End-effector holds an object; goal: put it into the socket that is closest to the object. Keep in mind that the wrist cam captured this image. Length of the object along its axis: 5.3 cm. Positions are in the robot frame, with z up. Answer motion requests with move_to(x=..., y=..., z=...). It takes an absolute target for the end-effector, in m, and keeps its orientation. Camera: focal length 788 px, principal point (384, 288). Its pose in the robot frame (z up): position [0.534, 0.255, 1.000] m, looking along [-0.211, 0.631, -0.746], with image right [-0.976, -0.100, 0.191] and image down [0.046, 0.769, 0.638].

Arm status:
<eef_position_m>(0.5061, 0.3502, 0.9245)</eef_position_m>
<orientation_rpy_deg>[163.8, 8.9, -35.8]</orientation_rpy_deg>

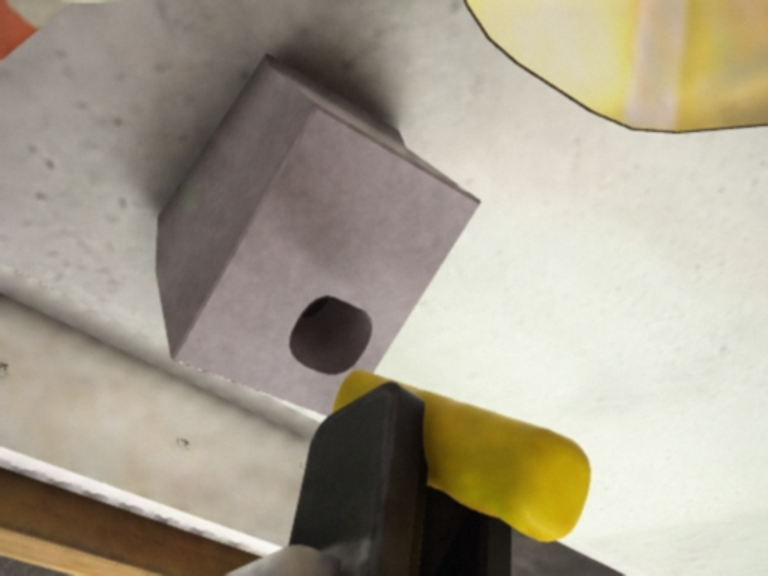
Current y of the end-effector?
0.3502 m
